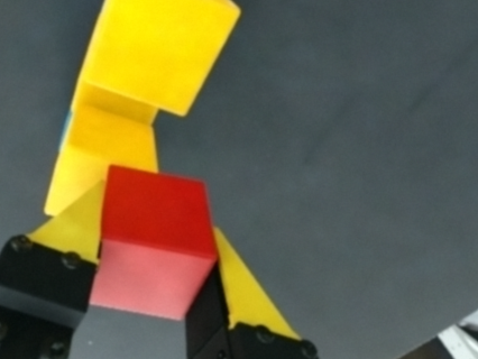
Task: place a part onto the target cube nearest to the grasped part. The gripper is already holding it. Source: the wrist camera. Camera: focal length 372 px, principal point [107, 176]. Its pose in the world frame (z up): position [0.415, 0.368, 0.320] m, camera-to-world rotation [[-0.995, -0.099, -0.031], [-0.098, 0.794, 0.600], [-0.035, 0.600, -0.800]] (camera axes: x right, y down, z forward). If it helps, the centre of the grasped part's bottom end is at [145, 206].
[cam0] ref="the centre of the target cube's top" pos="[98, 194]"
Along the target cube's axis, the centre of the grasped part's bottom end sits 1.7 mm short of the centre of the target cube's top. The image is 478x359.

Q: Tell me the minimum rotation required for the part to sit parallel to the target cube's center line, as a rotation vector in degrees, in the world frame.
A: [2, -3, 0]

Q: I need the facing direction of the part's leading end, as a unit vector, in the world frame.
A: [-0.06, -0.03, -1.00]

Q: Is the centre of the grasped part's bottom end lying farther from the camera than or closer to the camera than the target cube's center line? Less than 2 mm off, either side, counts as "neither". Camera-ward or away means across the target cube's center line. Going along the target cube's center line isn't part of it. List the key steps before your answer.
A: Leading end at [145, 206], target cube at [98, 194]
Gap along the axis ≈ 1.7 mm
Pushed straight on, it lands at [145, 202]
Its miss has a component of 7.8 px farther from the camera
Scale that way ≈ 2.31 px/mm
Offset = 7.8 / 2.31 = 3.4 mm
Answer: farther

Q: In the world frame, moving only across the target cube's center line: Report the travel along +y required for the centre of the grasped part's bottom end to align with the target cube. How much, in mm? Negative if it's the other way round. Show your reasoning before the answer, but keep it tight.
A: Move right ≈ -15.5 mm, along [-0.99, -0.12, 0.00]
Move farther from the camera ≈ -3.4 mm, along [-0.12, 0.99, 0.00]
y: -15.5 × -0.12 + -3.4 × 0.99 = -1.5 mm
Answer: -1.5

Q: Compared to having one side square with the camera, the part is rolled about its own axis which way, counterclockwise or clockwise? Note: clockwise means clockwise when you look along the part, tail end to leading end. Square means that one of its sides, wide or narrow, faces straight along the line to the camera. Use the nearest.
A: clockwise

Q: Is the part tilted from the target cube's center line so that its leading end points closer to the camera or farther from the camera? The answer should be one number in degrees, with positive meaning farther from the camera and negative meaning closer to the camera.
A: -2

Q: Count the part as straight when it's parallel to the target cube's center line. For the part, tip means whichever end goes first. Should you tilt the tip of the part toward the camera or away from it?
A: away

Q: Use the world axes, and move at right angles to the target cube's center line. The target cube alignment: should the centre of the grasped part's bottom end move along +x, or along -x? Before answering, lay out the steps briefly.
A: Move right ≈ -15.5 mm, along [-0.99, -0.12, 0.00]
Move farther from the camera ≈ -3.4 mm, along [-0.12, 0.99, 0.00]
x: -15.5 × -0.99 + -3.4 × -0.12 = 15.8 mm
Answer: +x

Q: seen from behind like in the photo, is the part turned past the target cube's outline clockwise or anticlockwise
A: anticlockwise

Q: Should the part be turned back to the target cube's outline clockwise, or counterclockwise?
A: clockwise

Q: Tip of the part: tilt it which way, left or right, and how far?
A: 3° to the left

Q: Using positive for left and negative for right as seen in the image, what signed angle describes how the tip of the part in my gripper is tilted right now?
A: -3°

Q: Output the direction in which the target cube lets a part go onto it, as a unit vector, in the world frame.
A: [0.00, 0.00, -1.00]

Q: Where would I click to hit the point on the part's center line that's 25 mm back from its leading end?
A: [144, 268]

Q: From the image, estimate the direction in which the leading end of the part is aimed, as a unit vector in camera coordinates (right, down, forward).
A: [0.09, -0.62, 0.78]

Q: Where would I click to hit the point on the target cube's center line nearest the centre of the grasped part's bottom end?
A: [98, 198]
